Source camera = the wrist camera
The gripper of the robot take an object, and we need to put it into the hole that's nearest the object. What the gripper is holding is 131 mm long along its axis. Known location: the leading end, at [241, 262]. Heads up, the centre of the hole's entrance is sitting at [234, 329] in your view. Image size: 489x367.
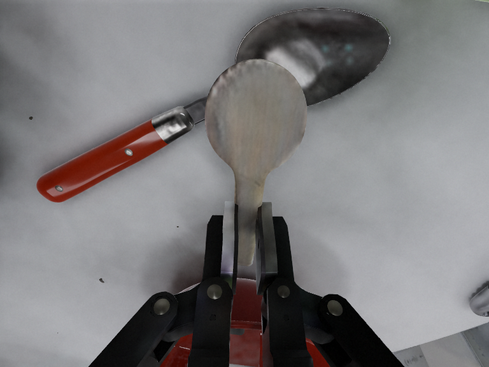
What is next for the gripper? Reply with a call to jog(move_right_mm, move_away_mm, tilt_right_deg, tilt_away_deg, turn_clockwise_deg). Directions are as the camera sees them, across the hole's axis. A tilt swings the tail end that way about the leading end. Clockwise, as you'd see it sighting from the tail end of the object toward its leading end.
jog(-0.3, -9.2, 0, 13, 0)
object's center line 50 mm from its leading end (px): [246, 218]
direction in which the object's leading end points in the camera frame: [-0.05, 0.64, 0.77]
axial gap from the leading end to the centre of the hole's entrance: 69 mm
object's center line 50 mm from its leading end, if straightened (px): [247, 201]
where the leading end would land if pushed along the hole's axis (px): [236, 317]
